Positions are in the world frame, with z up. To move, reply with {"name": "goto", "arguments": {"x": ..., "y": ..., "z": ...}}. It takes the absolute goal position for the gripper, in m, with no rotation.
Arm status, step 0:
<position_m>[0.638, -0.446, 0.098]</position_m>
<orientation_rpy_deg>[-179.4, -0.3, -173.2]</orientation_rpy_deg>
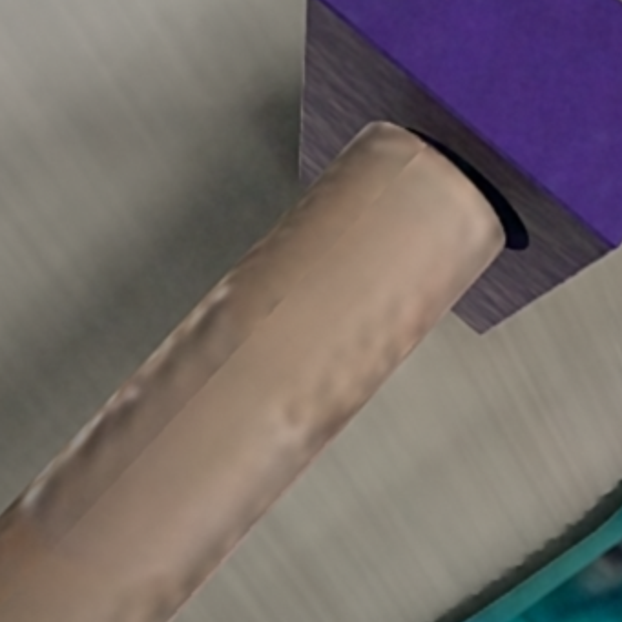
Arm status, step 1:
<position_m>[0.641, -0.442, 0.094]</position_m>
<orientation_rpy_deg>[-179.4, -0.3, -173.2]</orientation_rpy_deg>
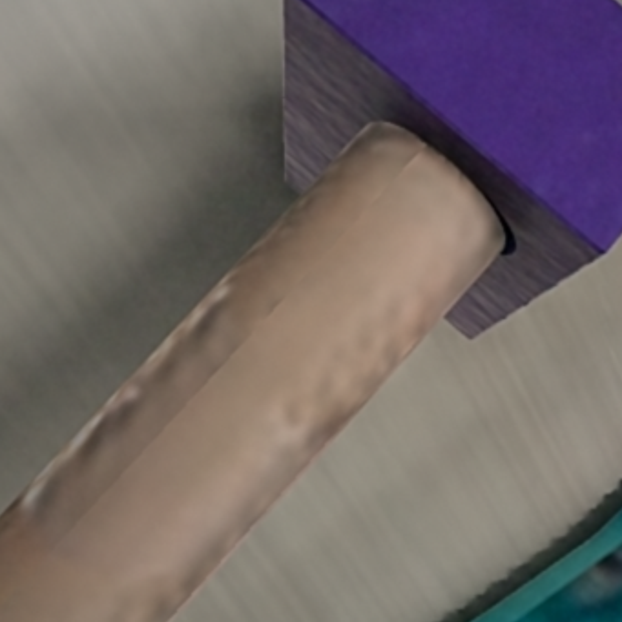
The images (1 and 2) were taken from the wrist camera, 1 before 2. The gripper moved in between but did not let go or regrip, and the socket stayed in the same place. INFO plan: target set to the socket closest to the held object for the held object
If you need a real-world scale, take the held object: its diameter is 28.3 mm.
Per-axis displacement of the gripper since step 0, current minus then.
[0.003, 0.004, -0.004]
